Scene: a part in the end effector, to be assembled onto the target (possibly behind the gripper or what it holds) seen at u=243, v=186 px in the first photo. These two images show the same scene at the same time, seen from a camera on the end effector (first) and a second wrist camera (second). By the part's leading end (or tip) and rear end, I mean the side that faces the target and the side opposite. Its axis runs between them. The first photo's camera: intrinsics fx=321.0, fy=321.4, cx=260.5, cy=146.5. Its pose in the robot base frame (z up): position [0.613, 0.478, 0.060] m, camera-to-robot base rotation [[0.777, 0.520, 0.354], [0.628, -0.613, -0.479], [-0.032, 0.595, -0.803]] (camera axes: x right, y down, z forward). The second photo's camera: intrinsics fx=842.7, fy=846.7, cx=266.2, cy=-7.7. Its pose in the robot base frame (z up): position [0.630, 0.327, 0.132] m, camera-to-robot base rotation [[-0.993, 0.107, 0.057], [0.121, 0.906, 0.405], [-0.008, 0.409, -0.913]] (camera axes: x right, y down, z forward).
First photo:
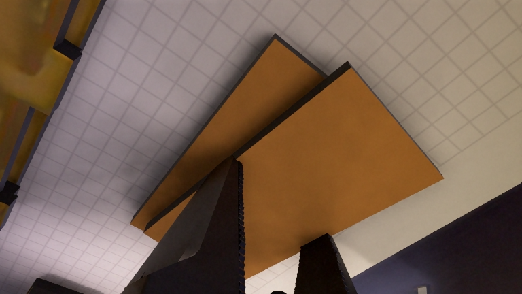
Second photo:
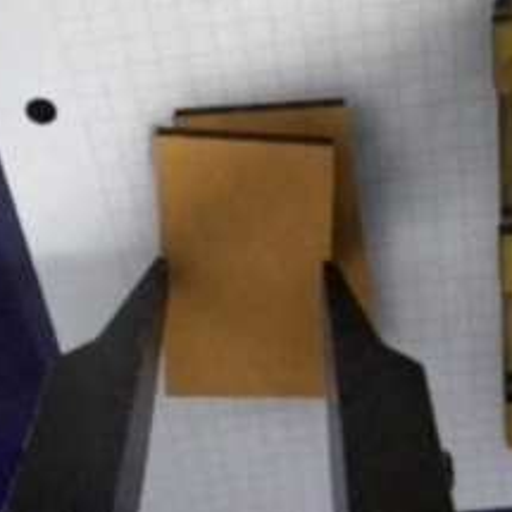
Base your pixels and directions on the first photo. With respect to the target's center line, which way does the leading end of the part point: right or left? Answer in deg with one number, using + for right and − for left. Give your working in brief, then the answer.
Leading end at [275, 197]
10 mm back along its center line: [275, 232]
If it were straight, that would be at [275, 232]
The difference has a component of 0.3 px right
At about 4.9 px/mm, that's 0.3 / 4.9 = 0.1 mm
Its rear end leans asin(0.1 / 10) = 1° that way, so its leading end points left
=> -1
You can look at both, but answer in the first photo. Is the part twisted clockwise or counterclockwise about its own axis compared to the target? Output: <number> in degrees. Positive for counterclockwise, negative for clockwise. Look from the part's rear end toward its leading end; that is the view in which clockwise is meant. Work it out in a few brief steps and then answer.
Across its leading end, its midline runs from [188, 251] to [399, 119]
Matched to the target, that would run from [201, 258] to [385, 105]
So it's rolled about 8° clockwise
=> -8
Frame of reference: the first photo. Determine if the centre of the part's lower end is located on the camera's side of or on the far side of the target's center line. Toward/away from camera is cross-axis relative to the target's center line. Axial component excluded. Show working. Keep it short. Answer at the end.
The first photo: leading end at [275, 197], target at [243, 186]
The second photo: leading end at [248, 267], target at [283, 248]
Let g be the gap along the axis, d the offset away from the first photo's camera, and s the offset to the right in the first photo
s ≈ 7.3 mm
In the first photo it looks 1.8 mm out along the axis: 0.69 g + 0.72 d - 0.05 s = 1.8
In the second photo it looks 3.4 mm out along the axis: 0.66 g - 0.56 d + 0.51 s = 3.4
Solving: g = 1.1 mm, d = 1.9 mm
=> Far side
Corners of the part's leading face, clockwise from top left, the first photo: [138, 221], [351, 59], [437, 169], [231, 277]
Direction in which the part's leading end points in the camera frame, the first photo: [0.02, -0.59, 0.80]
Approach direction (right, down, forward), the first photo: [0.03, -0.59, 0.80]
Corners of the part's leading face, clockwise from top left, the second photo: [157, 126], [343, 131], [324, 388], [166, 383]
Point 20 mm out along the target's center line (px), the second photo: [284, 331]
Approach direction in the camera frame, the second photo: [0.01, -0.41, 0.91]
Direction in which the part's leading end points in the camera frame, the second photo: [0.01, -0.41, 0.91]
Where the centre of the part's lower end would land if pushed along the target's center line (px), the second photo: [248, 263]
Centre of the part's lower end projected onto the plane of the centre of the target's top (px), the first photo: [275, 193]
